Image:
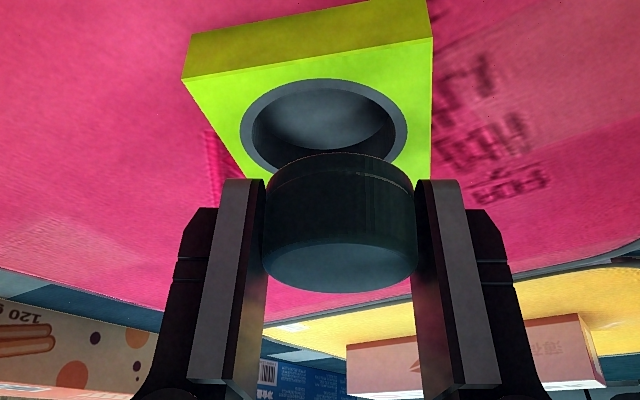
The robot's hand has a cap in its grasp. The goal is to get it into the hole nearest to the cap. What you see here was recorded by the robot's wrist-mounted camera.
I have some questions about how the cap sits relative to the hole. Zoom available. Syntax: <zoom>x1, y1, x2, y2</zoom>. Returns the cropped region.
<zoom>200, 0, 540, 340</zoom>
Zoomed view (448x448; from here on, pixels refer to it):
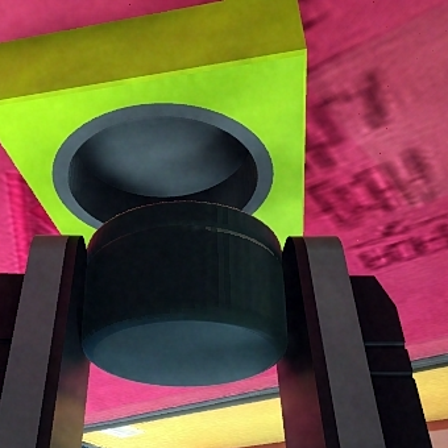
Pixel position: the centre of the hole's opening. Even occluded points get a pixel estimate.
(162, 185)
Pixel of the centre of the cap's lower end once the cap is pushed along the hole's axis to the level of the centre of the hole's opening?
(181, 169)
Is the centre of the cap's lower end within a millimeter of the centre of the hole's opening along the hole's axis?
No
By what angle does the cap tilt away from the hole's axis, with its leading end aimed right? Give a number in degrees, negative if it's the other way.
0.7
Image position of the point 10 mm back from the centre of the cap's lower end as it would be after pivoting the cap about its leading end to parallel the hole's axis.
(184, 311)
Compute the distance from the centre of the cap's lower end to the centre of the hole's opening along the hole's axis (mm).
19 mm
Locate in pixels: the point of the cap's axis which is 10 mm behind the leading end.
(183, 311)
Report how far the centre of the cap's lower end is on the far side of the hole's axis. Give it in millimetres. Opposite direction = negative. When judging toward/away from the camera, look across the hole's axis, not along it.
-5
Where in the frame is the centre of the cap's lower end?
(183, 256)
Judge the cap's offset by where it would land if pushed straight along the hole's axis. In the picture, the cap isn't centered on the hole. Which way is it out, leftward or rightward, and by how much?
Rightward, 4 mm
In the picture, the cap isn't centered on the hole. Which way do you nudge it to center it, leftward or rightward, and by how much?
Leftward, 4 mm
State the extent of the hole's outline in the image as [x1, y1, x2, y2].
[67, 116, 258, 236]
